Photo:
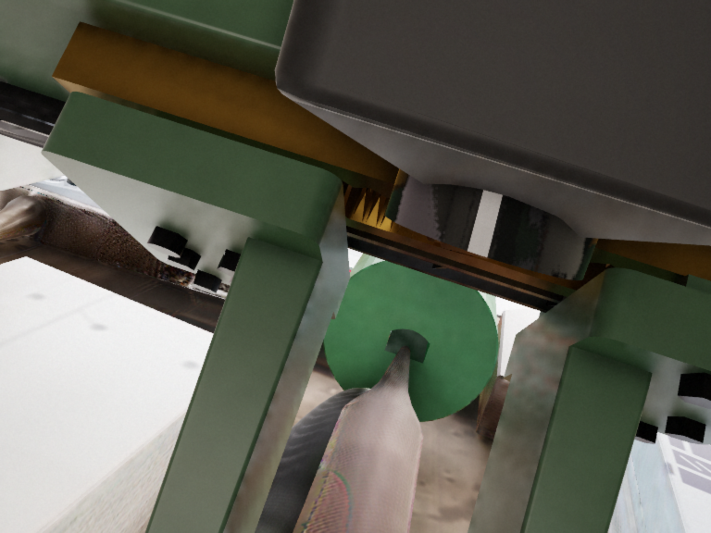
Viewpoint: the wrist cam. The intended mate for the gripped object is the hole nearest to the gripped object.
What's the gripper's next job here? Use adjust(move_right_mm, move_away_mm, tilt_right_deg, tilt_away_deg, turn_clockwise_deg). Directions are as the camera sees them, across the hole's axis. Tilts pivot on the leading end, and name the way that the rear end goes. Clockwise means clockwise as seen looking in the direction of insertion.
adjust(0.3, -1.6, 0, 0, 0)

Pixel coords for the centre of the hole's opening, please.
(408, 343)

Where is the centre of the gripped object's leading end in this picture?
(405, 348)

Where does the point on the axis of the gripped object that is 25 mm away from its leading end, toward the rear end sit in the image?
(396, 380)

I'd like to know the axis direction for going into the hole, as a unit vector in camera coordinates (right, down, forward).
[0.18, -0.27, 0.95]

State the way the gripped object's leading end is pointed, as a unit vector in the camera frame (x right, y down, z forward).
[0.19, -0.27, 0.95]

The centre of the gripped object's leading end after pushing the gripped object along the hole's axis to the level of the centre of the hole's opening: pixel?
(406, 347)

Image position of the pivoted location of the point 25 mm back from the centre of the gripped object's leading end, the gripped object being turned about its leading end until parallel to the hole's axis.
(396, 381)

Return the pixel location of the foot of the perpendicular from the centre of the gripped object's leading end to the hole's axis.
(407, 344)

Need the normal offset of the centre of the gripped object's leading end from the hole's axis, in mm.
2

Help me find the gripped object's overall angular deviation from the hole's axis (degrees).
0
